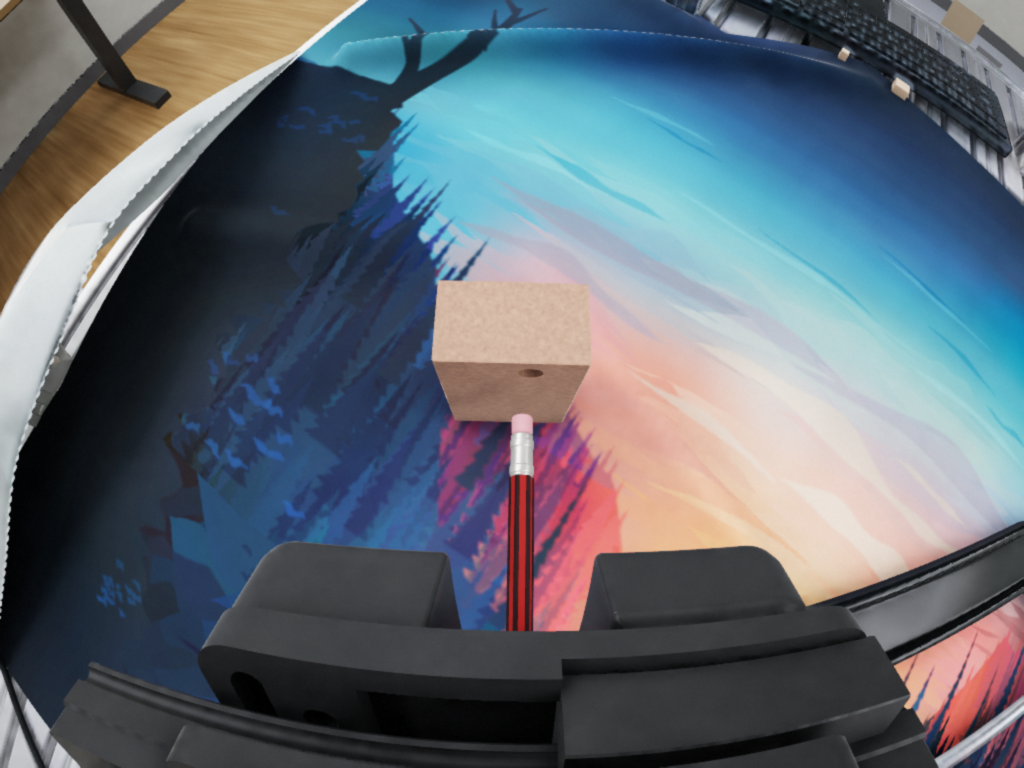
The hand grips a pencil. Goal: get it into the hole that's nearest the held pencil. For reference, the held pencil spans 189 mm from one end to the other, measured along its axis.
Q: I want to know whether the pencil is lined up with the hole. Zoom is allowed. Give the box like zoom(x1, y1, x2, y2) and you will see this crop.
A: zoom(430, 350, 600, 520)
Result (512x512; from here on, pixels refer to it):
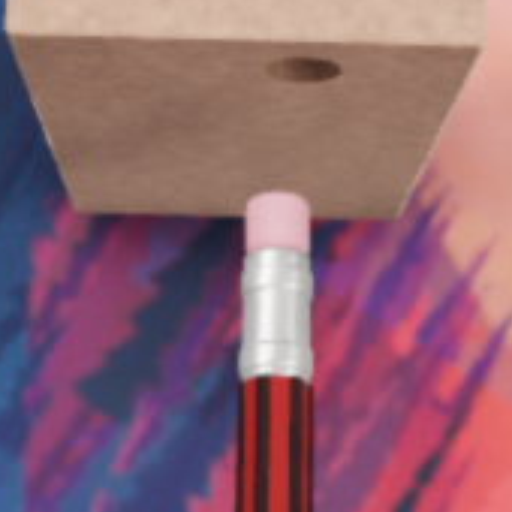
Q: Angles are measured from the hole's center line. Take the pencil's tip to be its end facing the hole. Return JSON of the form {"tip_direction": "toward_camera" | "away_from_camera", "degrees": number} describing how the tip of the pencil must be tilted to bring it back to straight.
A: {"tip_direction": "toward_camera", "degrees": 9}
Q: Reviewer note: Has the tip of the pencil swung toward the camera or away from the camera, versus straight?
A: The tip has swung 9° away from the camera.
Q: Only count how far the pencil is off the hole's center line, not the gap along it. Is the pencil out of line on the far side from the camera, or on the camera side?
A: On the far side from the camera, 1.7 mm.
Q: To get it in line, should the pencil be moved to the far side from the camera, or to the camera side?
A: To the camera side, 1.7 mm.
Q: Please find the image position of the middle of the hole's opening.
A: [302, 70]
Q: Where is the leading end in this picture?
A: [277, 201]
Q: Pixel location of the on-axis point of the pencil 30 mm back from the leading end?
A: [275, 454]
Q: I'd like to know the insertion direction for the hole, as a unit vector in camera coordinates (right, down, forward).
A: [0.02, -0.96, 0.29]
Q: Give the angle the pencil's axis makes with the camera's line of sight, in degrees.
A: 67 degrees
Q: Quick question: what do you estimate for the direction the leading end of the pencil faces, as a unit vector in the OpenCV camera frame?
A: [0.02, -0.90, 0.44]
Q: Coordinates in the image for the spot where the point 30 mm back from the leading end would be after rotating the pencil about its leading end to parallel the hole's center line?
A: [273, 461]
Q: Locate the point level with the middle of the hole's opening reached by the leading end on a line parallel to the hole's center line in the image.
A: [279, 74]
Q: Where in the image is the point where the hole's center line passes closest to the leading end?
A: [300, 198]
